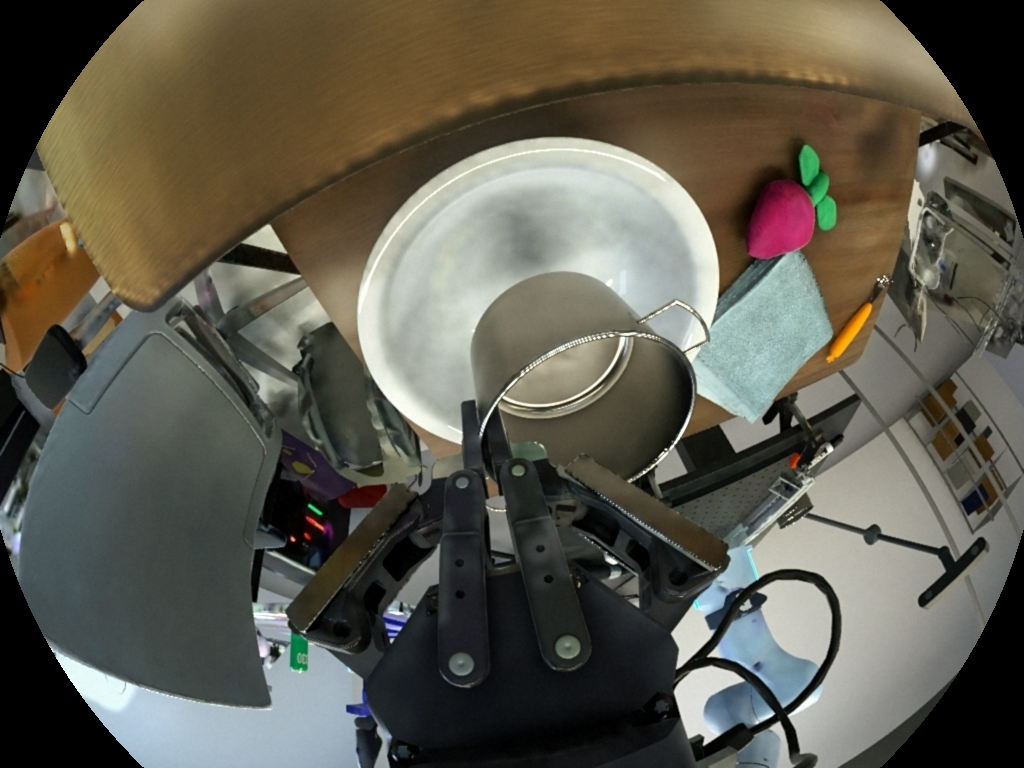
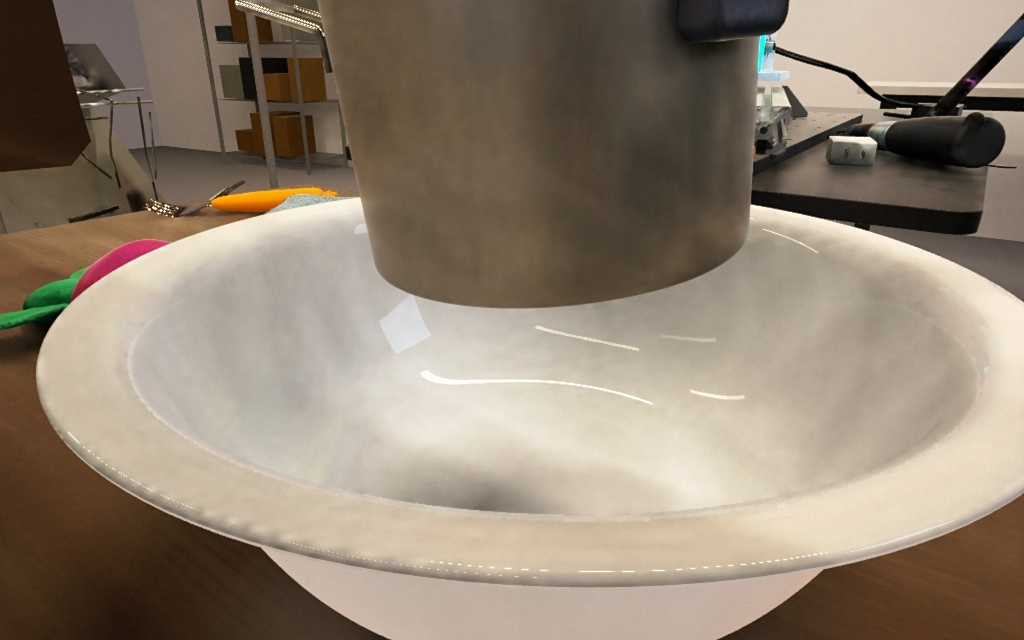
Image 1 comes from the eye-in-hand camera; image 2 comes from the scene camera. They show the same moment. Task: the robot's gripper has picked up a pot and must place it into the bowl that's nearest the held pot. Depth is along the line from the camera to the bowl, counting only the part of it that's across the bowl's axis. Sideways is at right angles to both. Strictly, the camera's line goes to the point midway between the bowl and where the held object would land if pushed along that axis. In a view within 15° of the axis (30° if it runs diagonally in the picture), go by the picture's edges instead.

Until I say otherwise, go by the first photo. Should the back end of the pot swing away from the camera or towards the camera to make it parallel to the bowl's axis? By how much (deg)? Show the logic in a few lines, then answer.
Leading end at (553, 348)
50 mm back along its center line: (583, 409)
If it were straight, that would be at (578, 418)
The difference has a component of 6.3 px towards the camera
At about 1.39 px/mm, that's 6.3 / 1.39 = 4.5 mm
Its back end leans asin(4.5 / 50) = 5° that way, so its leading end points away from the camera
=> Away, 5°

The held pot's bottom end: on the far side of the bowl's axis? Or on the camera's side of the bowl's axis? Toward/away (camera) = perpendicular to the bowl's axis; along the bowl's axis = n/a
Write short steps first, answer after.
The first photo: leading end at (553, 348), bowl at (554, 336)
The second photo: leading end at (556, 237), bowl at (540, 262)
Let g be the gap along the axis, d the offset away from the first photo's camera, and s the offset to the right in the first photo
s ≈ -3.0 mm
In the first photo it looks 5.9 mm out along the axis: 0.64 g + 0.77 d + 0.01 s = 5.9
In the second photo it looks 6.3 mm out along the axis: 0.96 g + 0.25 d + 0.15 s = 6.3
Solving: g = 6.4 mm, d = 2.4 mm
=> Far side

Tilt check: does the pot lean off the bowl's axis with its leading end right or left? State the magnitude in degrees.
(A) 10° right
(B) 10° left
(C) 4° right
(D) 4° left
D
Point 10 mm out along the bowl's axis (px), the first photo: (559, 347)
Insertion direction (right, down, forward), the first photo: [-0.14, -0.69, 0.71]
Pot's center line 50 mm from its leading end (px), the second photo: (538, 16)
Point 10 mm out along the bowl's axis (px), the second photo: (541, 224)
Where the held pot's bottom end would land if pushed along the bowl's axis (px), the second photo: (555, 262)
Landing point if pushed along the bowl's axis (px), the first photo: (550, 341)

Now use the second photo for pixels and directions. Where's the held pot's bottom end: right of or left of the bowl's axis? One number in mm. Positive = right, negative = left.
+3.8
